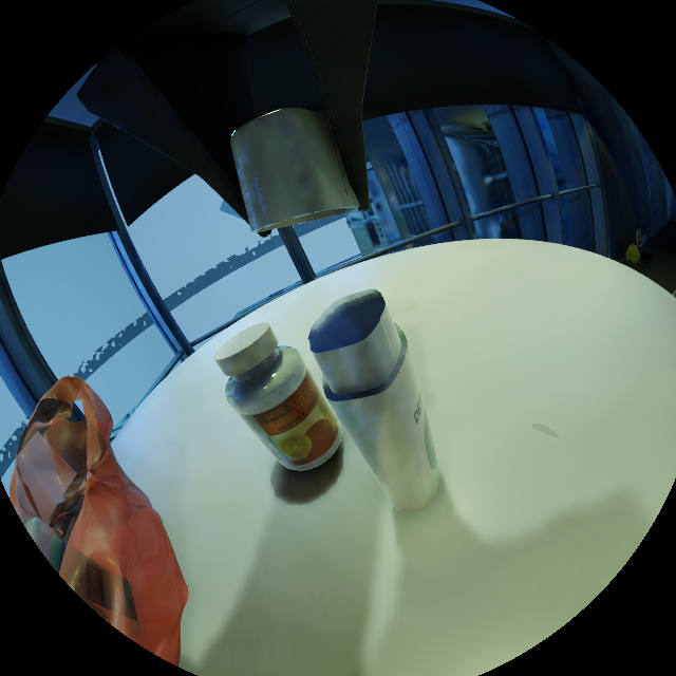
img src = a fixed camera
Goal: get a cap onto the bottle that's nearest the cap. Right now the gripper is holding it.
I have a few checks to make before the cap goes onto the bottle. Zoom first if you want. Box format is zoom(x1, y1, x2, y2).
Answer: zoom(150, 20, 520, 390)
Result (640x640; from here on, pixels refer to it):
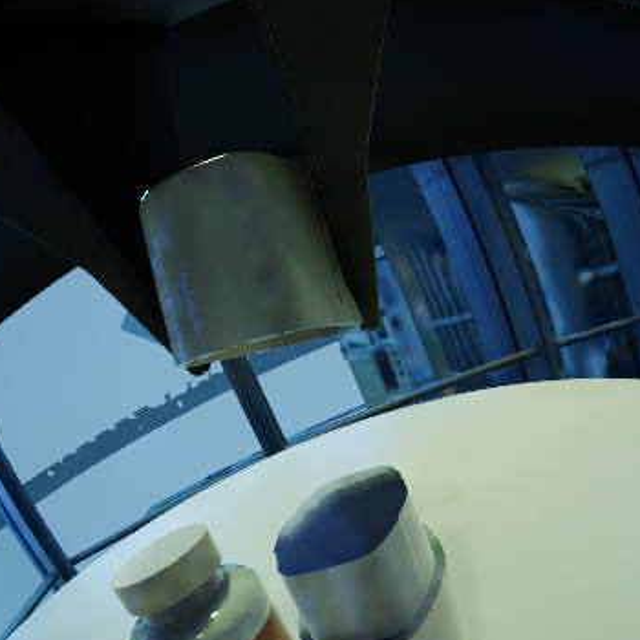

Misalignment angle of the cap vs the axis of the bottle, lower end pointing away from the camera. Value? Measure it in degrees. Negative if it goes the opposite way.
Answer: 0

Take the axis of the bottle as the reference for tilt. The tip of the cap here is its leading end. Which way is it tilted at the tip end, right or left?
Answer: left

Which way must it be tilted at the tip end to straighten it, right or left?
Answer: right

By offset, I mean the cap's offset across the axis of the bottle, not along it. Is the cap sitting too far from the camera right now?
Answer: Yes

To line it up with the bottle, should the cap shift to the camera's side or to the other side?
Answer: the camera's side
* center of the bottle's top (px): x=342, y=510
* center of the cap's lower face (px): x=281, y=342
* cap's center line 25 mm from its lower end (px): x=249, y=213
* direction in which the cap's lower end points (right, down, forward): [0.22, 0.88, 0.42]
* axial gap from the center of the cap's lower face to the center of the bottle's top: 32.0 mm
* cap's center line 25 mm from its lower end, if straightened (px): x=226, y=221
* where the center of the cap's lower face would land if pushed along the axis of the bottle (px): x=349, y=501
